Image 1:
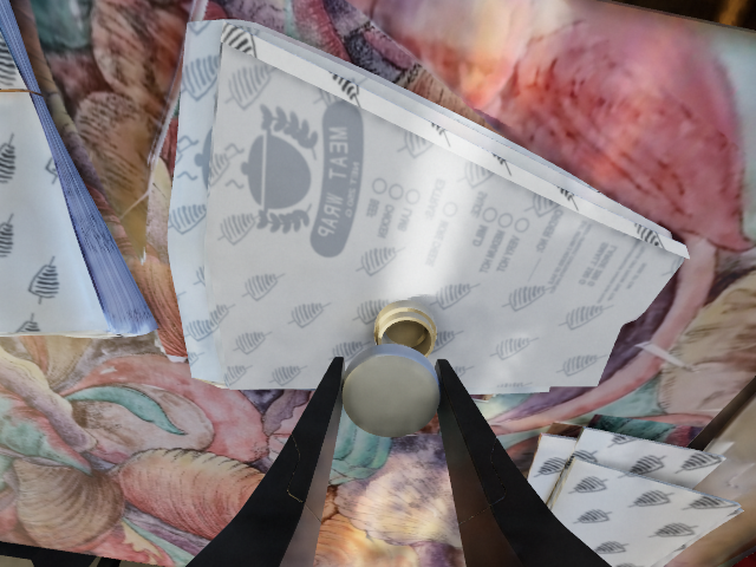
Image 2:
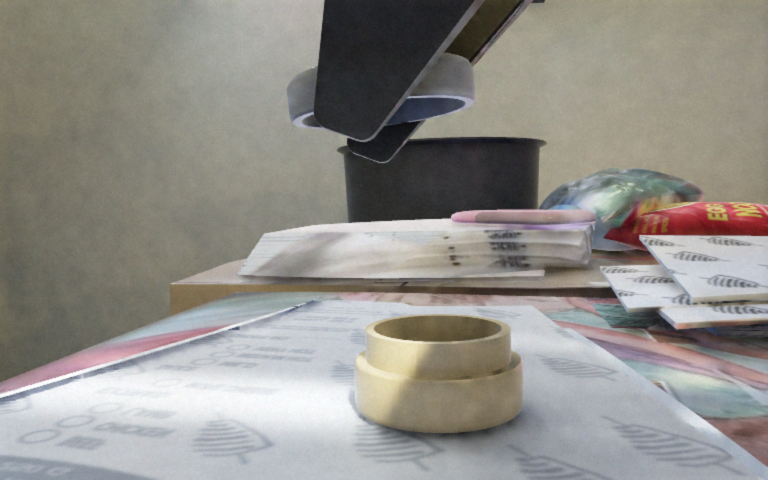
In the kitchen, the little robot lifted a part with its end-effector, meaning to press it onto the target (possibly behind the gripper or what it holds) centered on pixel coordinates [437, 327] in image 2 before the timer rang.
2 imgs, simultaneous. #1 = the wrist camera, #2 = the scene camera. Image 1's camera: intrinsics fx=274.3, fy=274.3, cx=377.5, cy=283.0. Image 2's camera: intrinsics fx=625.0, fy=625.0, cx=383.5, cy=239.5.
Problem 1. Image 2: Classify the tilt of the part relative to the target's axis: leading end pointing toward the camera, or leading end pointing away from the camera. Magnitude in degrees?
0°
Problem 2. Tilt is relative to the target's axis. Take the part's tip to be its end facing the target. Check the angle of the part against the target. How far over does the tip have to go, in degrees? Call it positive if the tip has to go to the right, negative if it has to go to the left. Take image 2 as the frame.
-5°
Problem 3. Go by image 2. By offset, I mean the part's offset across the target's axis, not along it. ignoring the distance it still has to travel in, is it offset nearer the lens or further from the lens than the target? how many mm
nearer the lens, 10.0 mm
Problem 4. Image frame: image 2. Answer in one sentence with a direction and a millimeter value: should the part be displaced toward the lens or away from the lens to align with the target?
It should be displaced 10.0 mm away from the lens.
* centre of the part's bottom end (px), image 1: (390, 385)
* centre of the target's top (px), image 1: (406, 342)
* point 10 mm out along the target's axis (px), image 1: (407, 352)
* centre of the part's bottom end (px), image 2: (383, 114)
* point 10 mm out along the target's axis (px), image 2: (436, 284)
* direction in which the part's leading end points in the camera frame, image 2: [0.11, 0.99, 0.05]
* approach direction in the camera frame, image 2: [0.02, 1.00, 0.07]
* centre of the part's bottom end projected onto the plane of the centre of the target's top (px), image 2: (388, 337)
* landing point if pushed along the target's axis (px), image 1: (389, 325)
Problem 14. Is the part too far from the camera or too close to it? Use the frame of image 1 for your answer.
Too close to the camera, by 11.8 mm.
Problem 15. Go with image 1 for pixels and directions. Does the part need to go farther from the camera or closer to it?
Farther from the camera, by 11.8 mm.
